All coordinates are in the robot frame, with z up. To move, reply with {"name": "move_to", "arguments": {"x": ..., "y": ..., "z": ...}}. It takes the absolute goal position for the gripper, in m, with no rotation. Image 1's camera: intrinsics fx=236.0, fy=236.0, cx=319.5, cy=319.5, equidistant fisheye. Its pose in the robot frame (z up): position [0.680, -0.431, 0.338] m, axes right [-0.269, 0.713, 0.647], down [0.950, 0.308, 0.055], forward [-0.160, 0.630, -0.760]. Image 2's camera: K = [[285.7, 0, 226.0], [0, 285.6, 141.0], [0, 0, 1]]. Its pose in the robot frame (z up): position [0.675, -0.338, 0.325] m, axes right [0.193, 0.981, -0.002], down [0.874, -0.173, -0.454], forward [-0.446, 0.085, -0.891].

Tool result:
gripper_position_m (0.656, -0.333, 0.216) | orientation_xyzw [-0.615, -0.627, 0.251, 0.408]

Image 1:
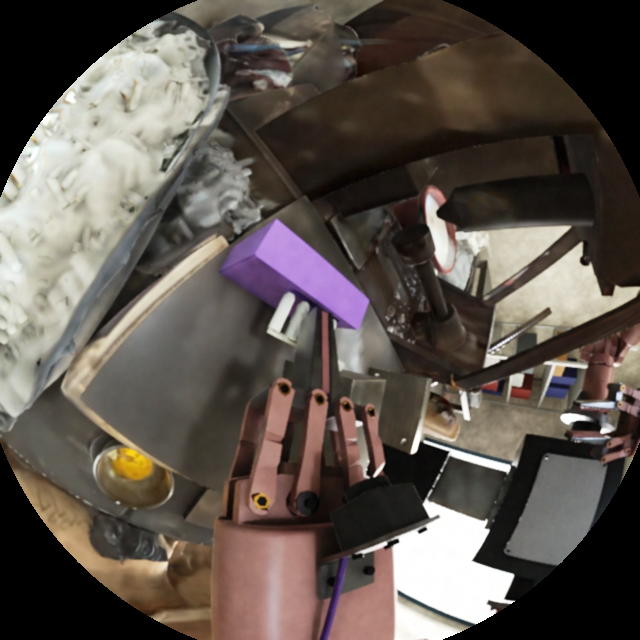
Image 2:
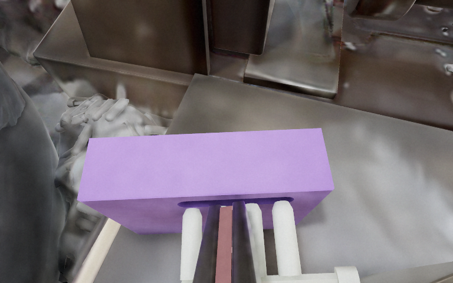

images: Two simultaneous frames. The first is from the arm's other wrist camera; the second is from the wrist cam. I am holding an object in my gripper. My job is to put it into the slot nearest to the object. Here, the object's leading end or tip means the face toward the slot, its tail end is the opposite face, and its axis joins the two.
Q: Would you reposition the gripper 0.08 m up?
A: {"name": "move_to", "arguments": {"x": 0.656, "y": -0.333, "z": 0.296}}
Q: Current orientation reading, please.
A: [-0.615, -0.627, 0.251, 0.408]
